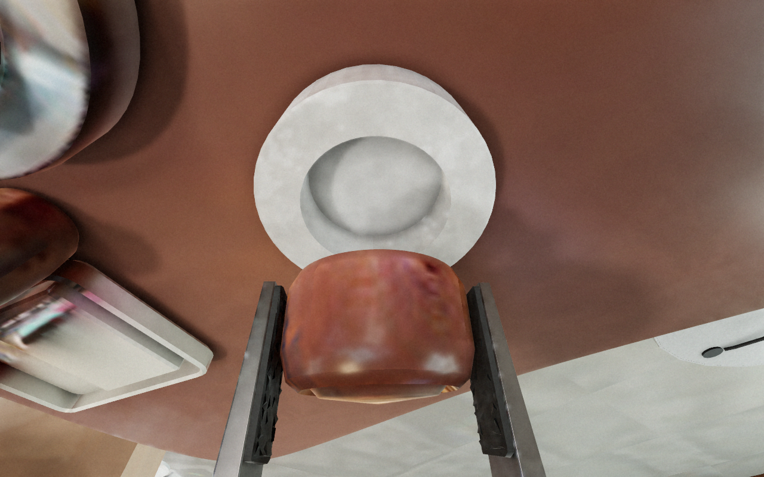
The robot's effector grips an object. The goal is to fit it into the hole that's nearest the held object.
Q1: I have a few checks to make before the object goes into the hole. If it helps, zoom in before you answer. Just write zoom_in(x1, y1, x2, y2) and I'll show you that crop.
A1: zoom_in(130, 0, 580, 450)
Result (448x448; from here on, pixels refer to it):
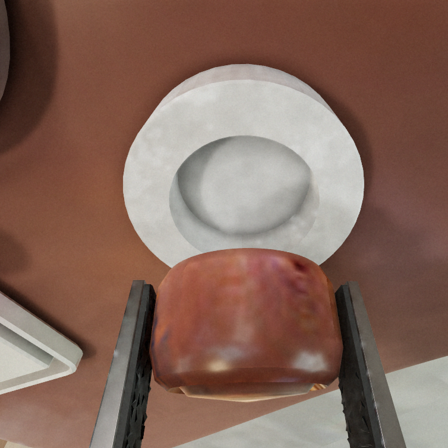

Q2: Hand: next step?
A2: Swing the object's back end 22.1 deg to the near side, pivoting on its leading end. Move the object 9.7 mm to the near side. Then slide it straight in.
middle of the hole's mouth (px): (244, 208)
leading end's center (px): (245, 284)
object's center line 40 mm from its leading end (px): (247, 394)
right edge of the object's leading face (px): (324, 282)
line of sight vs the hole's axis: 32.9 deg
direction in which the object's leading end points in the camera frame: [-0.02, -0.87, 0.50]
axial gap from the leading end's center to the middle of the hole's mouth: 40.9 mm
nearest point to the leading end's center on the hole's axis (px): (245, 266)
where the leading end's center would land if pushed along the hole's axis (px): (244, 224)
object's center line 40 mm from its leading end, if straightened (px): (247, 380)
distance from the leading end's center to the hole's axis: 9.7 mm
